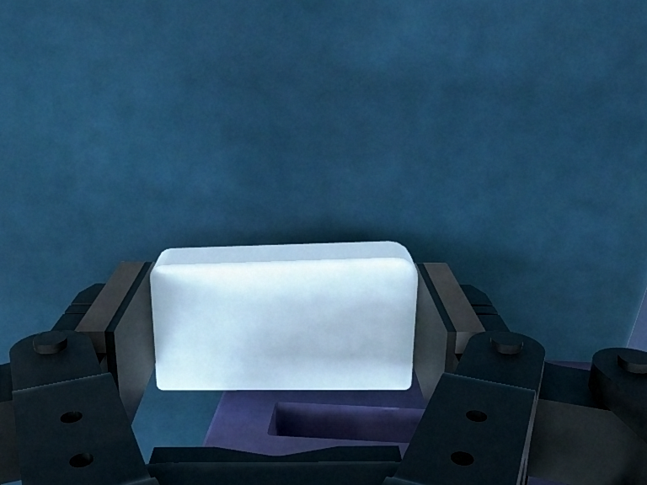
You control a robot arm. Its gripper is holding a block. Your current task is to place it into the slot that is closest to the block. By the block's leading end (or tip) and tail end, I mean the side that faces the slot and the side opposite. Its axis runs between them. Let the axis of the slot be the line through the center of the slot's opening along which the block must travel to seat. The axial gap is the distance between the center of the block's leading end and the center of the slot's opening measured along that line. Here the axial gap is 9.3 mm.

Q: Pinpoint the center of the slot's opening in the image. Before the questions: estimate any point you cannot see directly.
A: (395, 424)

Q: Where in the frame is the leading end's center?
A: (285, 377)

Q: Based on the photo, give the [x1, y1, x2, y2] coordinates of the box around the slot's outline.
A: [266, 401, 529, 449]

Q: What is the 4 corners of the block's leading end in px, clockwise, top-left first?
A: (165, 364), (404, 364), (411, 391), (156, 391)

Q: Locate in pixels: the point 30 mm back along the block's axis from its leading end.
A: (285, 254)

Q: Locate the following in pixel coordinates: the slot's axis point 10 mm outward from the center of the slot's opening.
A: (397, 386)

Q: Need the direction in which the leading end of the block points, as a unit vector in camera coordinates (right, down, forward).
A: [-0.02, 0.94, 0.33]

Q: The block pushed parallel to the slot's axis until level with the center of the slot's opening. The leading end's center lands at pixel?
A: (286, 411)

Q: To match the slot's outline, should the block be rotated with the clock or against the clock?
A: with

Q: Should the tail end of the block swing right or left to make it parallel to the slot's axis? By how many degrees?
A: Left, 1 degree

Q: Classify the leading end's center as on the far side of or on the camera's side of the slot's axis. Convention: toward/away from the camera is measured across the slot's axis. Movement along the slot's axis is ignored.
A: Far side

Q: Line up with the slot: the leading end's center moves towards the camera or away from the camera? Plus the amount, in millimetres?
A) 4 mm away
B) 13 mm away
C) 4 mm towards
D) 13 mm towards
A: C

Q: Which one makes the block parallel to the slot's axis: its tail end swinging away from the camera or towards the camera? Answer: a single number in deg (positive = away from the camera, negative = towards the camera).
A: -3

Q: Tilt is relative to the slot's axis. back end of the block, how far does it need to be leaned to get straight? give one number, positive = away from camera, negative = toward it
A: -3°
